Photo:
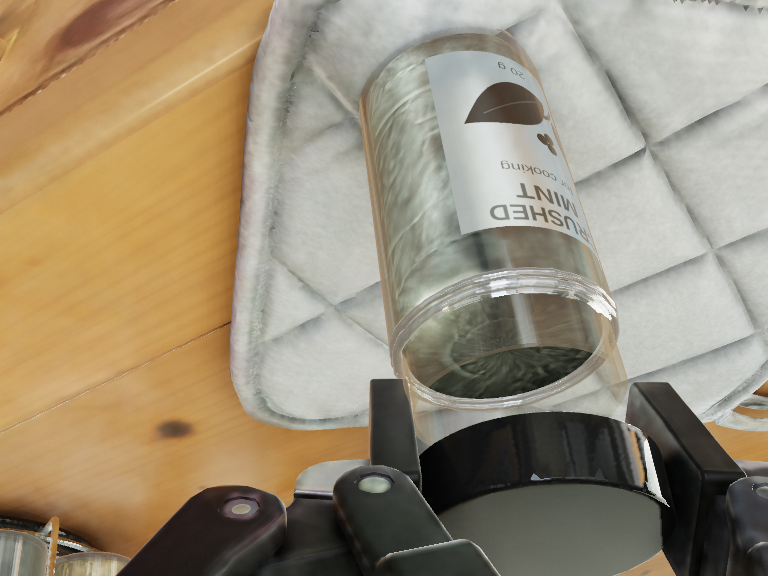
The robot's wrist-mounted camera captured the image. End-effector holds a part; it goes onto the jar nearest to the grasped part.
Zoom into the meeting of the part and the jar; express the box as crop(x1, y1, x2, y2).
crop(370, 196, 750, 576)
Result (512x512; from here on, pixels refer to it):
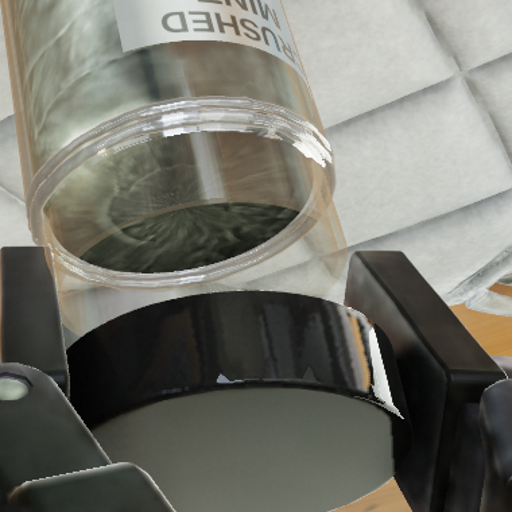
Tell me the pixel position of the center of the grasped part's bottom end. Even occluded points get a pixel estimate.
(219, 378)
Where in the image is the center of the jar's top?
(198, 282)
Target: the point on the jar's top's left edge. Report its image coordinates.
(52, 312)
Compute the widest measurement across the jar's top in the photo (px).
303
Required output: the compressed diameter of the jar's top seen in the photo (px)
146
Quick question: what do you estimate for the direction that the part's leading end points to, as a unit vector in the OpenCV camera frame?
[-0.02, -0.77, 0.64]
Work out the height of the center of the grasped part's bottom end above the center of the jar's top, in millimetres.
11.7
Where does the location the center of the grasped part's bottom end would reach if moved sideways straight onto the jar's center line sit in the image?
(216, 361)
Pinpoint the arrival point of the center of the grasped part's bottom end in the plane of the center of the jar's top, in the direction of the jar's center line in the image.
(201, 301)
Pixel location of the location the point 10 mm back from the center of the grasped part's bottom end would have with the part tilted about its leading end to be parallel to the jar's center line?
(235, 451)
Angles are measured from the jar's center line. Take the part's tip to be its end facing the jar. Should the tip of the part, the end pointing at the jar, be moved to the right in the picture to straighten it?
No
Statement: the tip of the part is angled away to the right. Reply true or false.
true
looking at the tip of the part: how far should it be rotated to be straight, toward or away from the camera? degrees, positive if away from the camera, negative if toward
-2.8°
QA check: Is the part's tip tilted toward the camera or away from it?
The tip is tilted 2.8° away from the camera.
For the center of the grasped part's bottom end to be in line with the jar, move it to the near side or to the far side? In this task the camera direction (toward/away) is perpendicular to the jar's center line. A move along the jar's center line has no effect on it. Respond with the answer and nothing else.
near side
